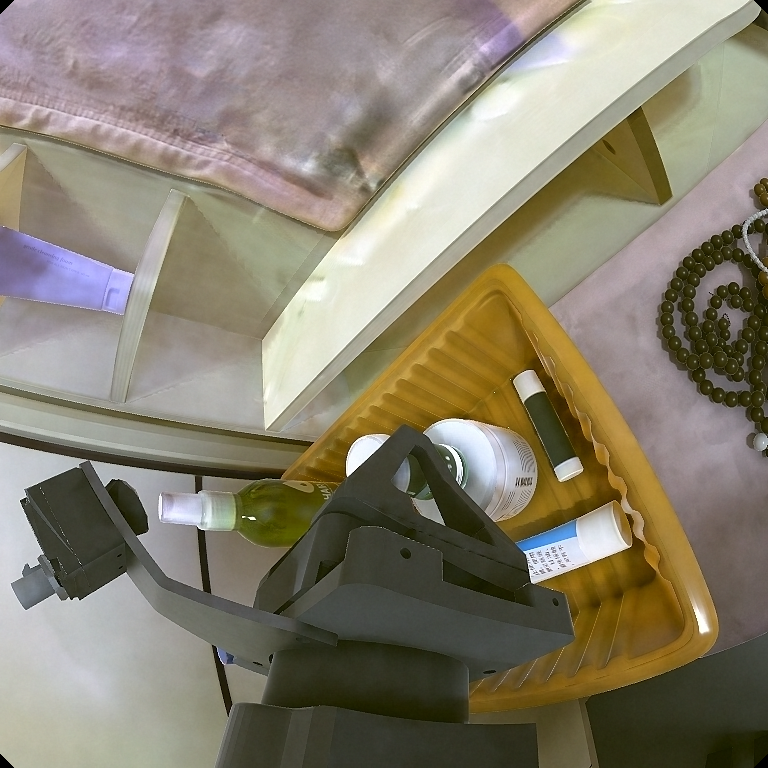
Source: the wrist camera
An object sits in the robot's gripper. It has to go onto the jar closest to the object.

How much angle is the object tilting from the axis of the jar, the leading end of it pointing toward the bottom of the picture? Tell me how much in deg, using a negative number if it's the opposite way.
-8
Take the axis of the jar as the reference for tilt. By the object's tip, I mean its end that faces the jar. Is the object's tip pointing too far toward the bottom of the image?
No
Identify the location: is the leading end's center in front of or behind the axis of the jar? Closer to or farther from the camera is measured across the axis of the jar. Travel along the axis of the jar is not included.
in front
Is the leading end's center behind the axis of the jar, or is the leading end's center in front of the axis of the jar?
in front
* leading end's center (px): (383, 469)
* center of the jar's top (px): (409, 471)
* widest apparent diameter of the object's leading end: 71 px
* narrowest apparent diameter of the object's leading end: 49 px
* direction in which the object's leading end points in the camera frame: [0.72, 0.07, 0.69]
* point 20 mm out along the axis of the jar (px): (378, 469)
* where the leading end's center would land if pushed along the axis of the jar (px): (412, 471)
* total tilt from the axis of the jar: 8°
